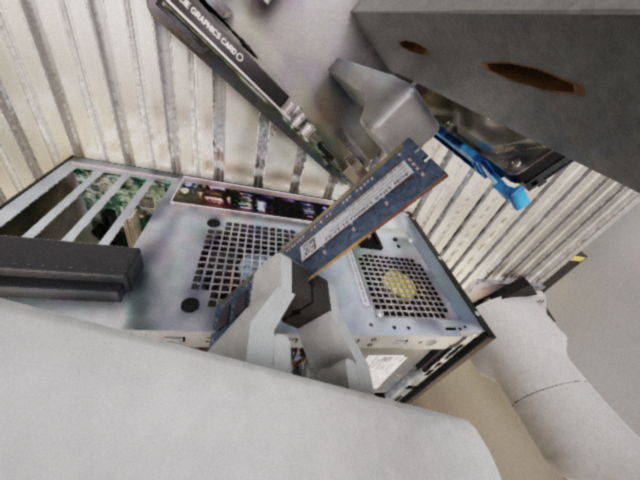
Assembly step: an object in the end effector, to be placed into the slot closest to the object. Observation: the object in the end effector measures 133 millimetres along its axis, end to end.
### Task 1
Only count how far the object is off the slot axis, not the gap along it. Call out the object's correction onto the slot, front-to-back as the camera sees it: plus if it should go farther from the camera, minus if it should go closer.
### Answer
-2 mm

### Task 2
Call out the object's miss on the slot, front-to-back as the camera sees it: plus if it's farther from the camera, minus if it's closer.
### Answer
+2 mm

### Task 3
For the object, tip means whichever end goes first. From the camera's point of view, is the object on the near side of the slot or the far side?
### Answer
The far side.
